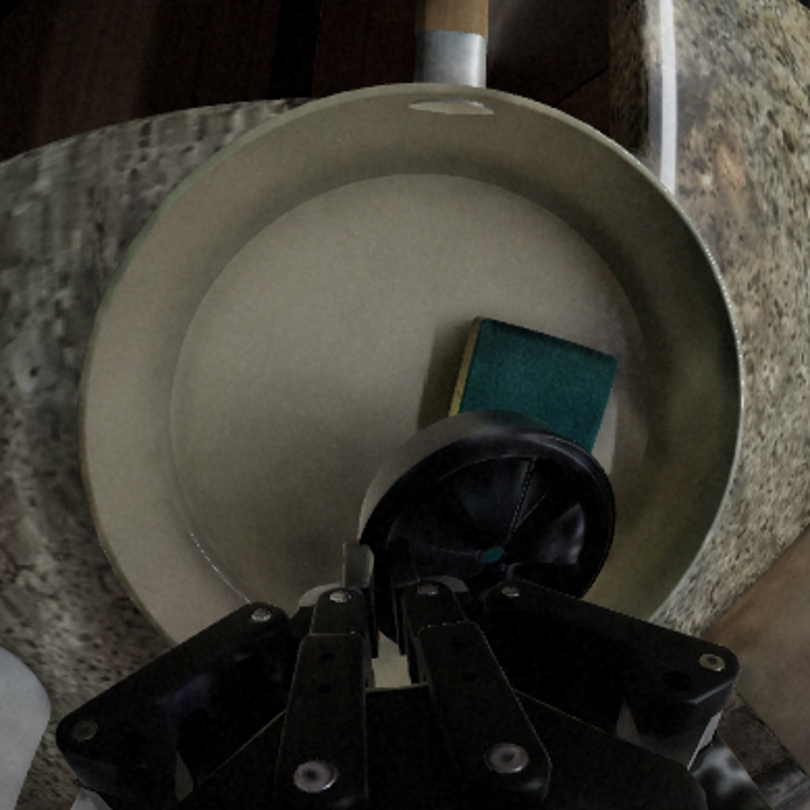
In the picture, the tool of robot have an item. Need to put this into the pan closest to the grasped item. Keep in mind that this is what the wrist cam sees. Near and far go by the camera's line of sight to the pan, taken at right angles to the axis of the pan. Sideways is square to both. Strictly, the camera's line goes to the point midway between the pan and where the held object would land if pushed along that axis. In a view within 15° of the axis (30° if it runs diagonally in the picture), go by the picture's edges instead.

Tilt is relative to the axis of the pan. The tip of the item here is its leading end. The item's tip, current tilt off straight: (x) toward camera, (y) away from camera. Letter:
x
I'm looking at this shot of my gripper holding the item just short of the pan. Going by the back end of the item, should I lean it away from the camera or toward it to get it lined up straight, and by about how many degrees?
Toward the camera, 2°
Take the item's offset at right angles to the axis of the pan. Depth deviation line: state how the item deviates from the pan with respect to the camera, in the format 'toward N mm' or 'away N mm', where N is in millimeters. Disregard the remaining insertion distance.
away 17.7 mm
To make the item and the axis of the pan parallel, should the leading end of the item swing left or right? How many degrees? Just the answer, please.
right, 1 degree
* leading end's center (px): [477, 518]
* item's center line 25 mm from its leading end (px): [499, 552]
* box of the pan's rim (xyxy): [84, 93, 740, 729]
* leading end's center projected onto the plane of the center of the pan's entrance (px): [473, 513]
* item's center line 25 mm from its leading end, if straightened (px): [496, 551]
